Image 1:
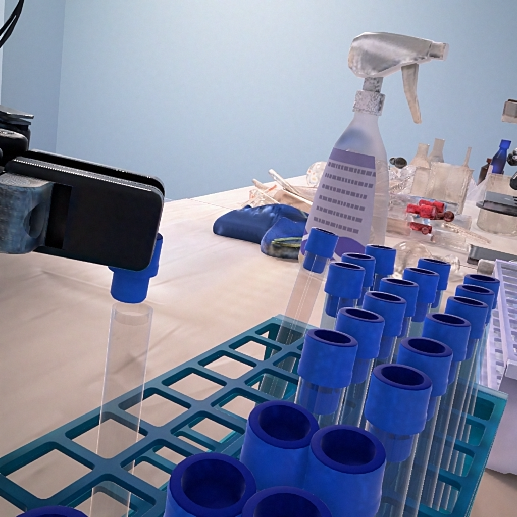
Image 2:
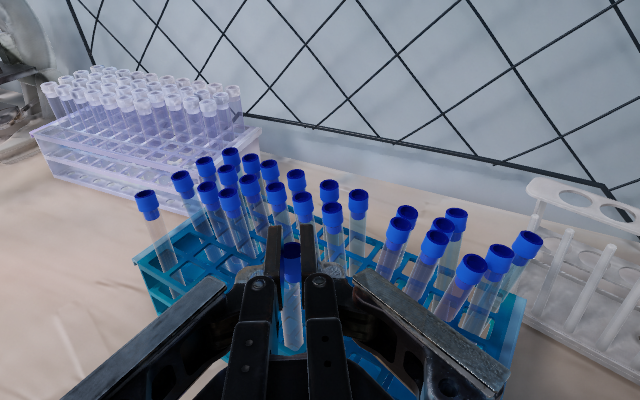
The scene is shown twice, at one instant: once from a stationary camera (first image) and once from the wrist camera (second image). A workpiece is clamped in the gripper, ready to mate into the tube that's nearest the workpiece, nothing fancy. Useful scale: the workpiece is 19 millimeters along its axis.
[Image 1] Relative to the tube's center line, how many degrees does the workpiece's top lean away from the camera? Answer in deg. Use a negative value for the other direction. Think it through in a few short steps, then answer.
If it were straight, the workpiece would be seen about 69° from end-on
It's seen about 69° from end-on
Its top leans 69 - 69 = 0°
=> 0

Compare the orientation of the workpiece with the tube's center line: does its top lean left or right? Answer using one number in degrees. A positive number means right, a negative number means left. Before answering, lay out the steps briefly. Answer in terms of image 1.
Lower end at x=127, y=297
10 mm back along its center line: x=133, y=263
If it were straight, that would be at x=131, y=263
The difference has a component of 2.3 px right
At about 3.74 px/mm, that's 2.3 / 3.74 = 0.6 mm
Its top leans asin(0.6 / 10) = 3° that way, so its lower end points left
=> 3

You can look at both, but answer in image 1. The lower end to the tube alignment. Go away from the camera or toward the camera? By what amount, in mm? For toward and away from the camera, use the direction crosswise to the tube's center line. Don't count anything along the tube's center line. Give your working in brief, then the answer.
Image 1: lower end at x=127, y=297, tube at x=132, y=308
Image 2: lower end at x=294, y=277, tube at x=288, y=281
Let g be the gap along the axis, d the offset away from image 1's camera, and s the offset to the right in image 1
s ≈ -1.6 mm
In image 1 it looks 3.0 mm out along the axis: 0.93 g + 0.37 d = 3.0
In image 2 it looks 3.3 mm across the axis (right is positive): -1.0 d + 0.02 s = 3.3
Solving: g = 4.6 mm, d = -3.3 mm
=> 3.3 mm away
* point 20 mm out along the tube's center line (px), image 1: x=139, y=241
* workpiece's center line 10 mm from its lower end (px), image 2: x=293, y=263
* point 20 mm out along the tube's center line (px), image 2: x=285, y=254
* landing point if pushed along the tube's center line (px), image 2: x=294, y=283
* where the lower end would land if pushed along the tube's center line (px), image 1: x=126, y=312

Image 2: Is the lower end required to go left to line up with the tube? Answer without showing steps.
yes

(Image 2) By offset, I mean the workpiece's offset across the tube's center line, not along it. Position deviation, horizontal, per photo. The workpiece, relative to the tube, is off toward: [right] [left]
Right
